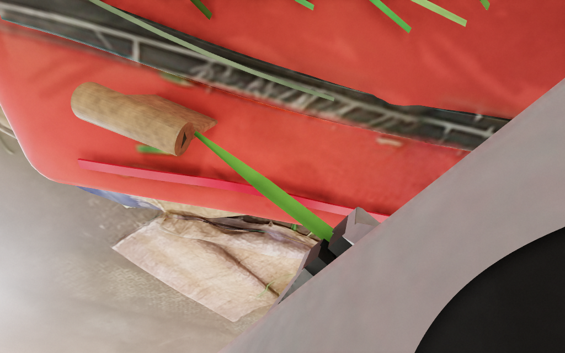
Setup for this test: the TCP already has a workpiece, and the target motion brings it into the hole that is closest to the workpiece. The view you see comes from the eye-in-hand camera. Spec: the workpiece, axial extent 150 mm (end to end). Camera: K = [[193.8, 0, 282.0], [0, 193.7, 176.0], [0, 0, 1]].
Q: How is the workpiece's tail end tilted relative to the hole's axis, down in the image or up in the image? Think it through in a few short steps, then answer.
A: Leading end at [195, 132]
50 mm back along its center line: [288, 203]
If it were straight, that would be at [301, 176]
The difference has a component of 29.7 px down in the image
At about 2.25 px/mm, that's 29.7 / 2.25 = 13.2 mm
Its tail end leans asin(13.2 / 50) = 15° that way, so its leading end points up in the image
Answer: Down
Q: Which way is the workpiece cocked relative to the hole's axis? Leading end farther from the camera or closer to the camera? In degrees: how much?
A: Farther, 7°
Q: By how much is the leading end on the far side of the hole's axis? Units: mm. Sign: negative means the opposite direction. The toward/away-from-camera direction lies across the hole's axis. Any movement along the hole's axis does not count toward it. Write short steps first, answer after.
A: Leading end at [195, 132], hole at [184, 139]
Gap along the axis ≈ 2.1 mm
Pushed straight in, it lands at [190, 130]
Its miss has a component of 2.1 px farther from the camera
Scale that way ≈ 0.94 px/mm
Offset = 2.1 / 0.94 = 2.2 mm
Answer: 2.2
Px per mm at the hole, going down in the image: 2.4
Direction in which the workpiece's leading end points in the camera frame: [-0.80, -0.61, -0.01]
